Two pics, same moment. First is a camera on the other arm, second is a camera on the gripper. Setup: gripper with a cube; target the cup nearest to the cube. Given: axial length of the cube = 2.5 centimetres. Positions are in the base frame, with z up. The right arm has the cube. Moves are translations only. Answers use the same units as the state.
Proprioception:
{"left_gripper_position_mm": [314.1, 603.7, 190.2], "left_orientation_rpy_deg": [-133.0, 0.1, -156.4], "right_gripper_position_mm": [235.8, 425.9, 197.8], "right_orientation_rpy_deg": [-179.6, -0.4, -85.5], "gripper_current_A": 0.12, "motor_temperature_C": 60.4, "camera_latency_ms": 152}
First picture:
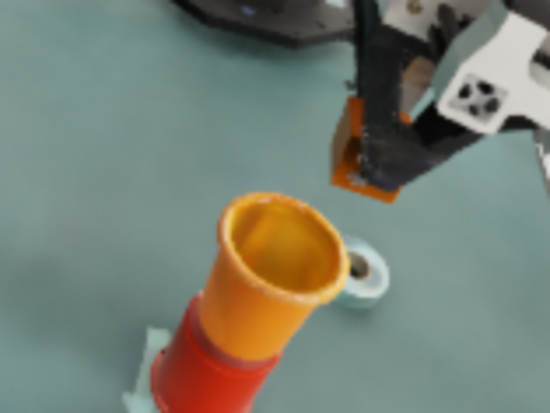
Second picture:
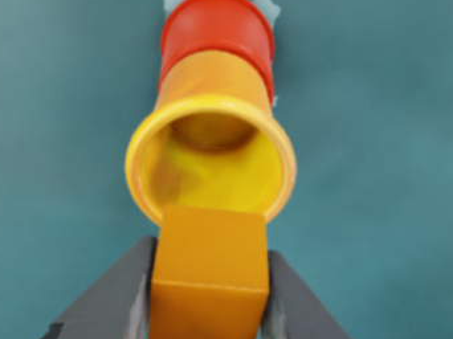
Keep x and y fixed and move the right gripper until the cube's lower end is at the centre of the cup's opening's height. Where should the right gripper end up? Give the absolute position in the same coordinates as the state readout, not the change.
[235.8, 425.9, 148.3]

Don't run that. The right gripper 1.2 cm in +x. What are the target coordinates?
[247.8, 425.9, 197.8]
